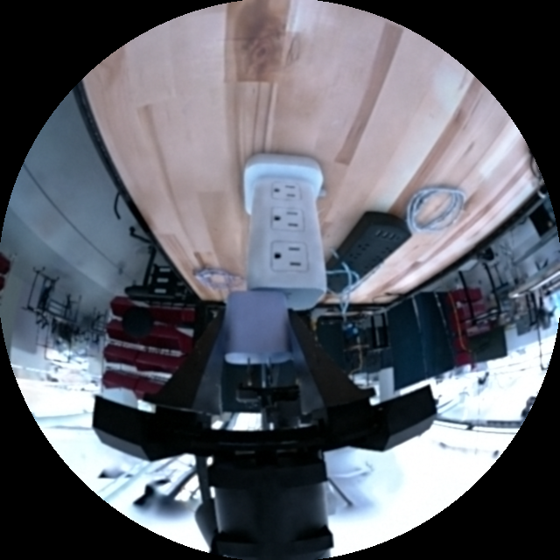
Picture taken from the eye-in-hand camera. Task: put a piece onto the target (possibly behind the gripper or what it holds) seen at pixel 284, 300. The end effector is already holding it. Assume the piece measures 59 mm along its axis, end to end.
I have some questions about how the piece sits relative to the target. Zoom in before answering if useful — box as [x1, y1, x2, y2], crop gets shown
[140, 200, 370, 430]
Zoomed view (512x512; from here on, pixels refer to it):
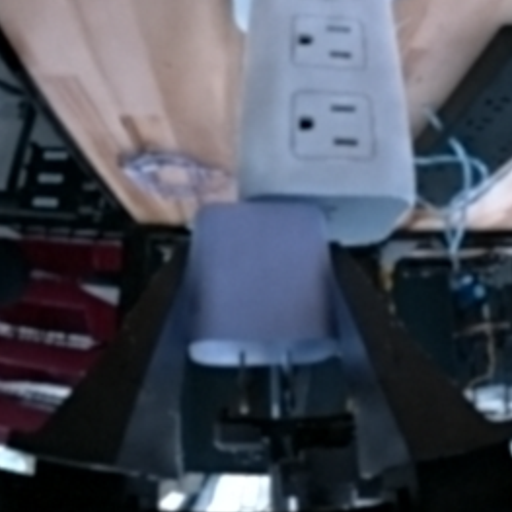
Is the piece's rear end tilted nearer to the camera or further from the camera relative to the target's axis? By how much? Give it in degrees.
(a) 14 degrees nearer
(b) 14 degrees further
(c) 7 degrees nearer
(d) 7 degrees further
a
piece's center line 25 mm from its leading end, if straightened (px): (256, 301)
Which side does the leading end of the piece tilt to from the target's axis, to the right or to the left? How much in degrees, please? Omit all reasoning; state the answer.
4 degrees left
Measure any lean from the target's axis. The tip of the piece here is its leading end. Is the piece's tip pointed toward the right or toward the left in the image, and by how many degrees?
Toward the left, 4°
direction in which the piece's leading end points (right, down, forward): [-0.10, -0.79, 0.61]
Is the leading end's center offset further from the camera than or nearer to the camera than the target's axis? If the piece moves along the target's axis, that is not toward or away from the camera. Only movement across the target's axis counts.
nearer
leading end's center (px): (258, 225)
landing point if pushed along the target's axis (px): (258, 208)
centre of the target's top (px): (321, 223)
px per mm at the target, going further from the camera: 0.9
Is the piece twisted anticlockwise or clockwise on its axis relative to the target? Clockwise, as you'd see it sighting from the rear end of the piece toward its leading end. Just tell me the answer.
clockwise
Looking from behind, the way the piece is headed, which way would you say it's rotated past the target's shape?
Clockwise.
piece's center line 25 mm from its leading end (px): (261, 296)
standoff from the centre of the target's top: 6.0 mm
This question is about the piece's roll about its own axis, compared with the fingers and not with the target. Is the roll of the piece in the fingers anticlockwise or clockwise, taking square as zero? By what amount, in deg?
7 degrees clockwise
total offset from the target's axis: 27.2 mm
